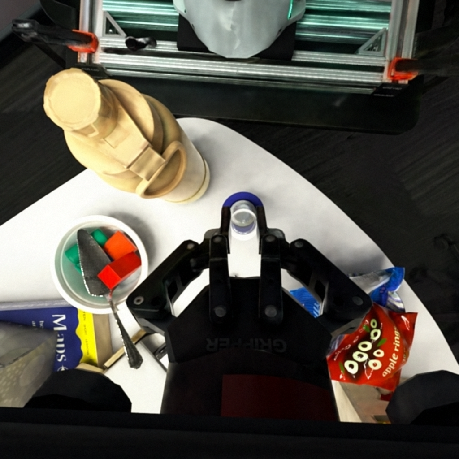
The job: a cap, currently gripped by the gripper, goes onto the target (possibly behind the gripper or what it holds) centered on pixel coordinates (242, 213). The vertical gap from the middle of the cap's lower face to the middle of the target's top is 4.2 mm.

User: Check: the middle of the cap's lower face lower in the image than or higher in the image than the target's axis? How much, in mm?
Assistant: 12 mm lower

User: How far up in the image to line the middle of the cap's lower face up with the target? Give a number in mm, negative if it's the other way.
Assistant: 12

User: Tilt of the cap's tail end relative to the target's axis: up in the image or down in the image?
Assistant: up

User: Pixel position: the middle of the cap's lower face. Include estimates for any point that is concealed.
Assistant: (243, 225)

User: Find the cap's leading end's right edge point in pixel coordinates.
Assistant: (258, 225)

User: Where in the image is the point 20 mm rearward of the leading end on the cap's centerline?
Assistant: (243, 223)

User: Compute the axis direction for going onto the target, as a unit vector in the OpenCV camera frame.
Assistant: [0.05, -0.06, 1.00]

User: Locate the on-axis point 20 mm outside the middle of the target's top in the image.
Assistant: (243, 213)

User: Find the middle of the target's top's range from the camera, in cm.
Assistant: 22.4 cm

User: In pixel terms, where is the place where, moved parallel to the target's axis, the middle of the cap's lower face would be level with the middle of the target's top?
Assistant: (243, 225)

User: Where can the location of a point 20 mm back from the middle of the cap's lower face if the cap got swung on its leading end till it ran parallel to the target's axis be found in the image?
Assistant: (243, 226)
